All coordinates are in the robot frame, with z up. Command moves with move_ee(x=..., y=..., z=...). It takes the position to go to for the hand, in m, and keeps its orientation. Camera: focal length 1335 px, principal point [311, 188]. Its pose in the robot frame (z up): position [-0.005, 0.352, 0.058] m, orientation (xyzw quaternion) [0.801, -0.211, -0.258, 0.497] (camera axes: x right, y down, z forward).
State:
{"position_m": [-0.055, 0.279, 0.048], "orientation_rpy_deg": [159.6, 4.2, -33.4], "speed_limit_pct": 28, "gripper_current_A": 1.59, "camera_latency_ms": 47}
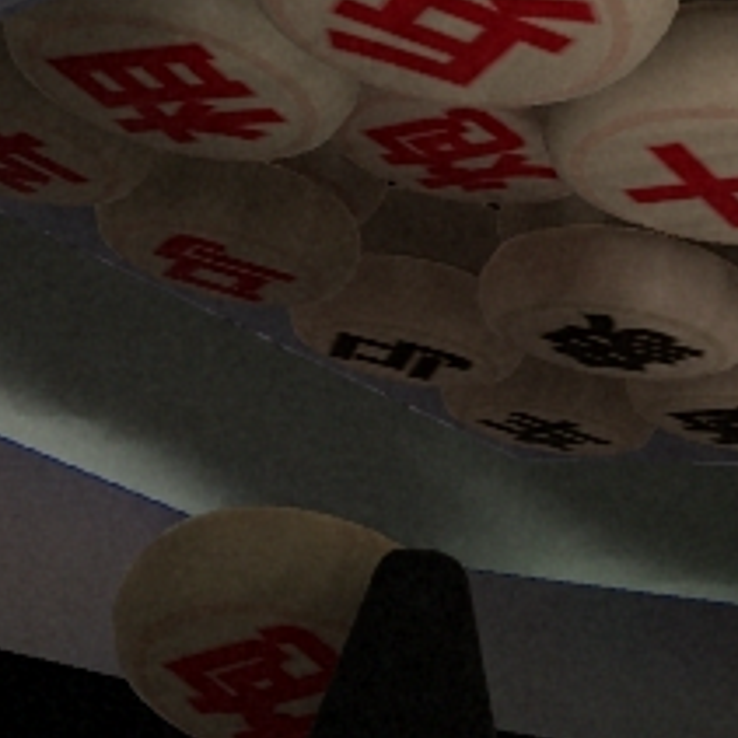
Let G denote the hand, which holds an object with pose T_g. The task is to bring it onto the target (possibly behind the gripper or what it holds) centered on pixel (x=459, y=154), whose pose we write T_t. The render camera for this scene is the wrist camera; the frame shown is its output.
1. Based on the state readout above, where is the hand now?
[-0.055, 0.279, 0.048]

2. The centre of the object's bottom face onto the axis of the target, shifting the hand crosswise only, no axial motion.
move_ee(x=-0.050, y=0.276, z=0.048)

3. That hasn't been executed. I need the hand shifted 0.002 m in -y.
move_ee(x=-0.055, y=0.277, z=0.048)
